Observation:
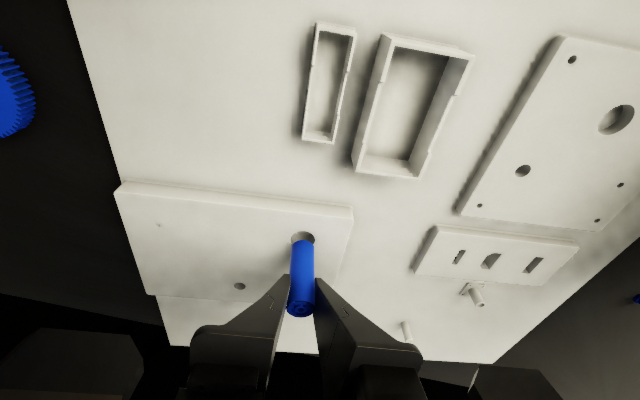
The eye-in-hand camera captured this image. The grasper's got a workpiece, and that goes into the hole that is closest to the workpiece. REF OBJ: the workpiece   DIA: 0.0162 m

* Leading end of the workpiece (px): (302, 247)
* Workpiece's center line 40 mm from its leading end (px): (301, 296)
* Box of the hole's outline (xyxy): [290, 231, 314, 248]
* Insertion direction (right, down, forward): [-0.02, -0.60, 0.80]
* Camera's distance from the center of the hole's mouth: 19.9 cm
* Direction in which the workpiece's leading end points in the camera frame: [-0.03, -0.58, 0.81]
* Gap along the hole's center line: 2 mm
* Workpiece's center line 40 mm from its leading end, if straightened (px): (300, 297)
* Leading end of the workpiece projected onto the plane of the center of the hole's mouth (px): (302, 245)

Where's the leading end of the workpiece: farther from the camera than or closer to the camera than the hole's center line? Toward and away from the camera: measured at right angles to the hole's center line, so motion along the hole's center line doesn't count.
Farther
